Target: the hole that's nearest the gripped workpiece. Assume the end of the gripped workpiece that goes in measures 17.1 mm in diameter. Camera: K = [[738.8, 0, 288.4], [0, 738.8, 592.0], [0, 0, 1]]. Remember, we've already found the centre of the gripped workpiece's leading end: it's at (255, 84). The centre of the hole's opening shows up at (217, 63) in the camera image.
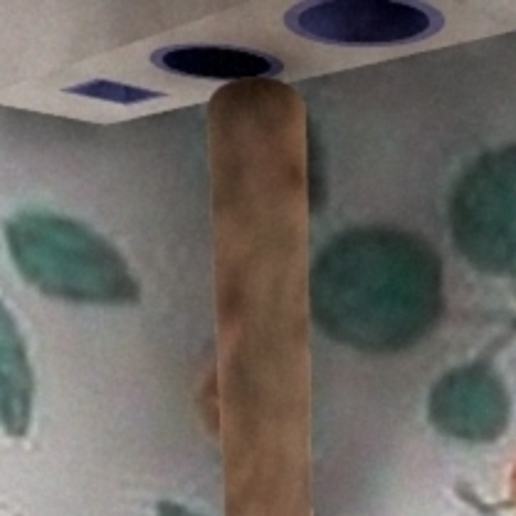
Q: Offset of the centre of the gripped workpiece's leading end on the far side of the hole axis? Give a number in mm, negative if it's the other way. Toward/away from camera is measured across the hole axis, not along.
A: +1.9

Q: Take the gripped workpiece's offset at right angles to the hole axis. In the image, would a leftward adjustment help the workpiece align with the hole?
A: Yes

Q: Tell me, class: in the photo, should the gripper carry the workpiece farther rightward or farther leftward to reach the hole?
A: It should carry it farther leftward.

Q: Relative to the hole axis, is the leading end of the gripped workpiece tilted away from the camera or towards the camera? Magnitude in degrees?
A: away, 8.4°

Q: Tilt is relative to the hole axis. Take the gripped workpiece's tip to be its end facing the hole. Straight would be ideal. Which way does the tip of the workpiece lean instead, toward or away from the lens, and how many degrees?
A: Away from the lens, 8.4°

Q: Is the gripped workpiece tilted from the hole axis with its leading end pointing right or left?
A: left

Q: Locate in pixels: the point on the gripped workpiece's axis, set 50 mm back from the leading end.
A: (264, 388)

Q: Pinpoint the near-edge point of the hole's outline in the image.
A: (215, 47)

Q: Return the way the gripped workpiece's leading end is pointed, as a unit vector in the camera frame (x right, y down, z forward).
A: [-0.02, -0.97, -0.25]

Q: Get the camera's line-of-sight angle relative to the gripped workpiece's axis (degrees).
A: 69.7°

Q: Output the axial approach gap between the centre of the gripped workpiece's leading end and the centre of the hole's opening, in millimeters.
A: 2.1 mm

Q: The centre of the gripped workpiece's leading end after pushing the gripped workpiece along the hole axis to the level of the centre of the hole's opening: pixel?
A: (255, 69)
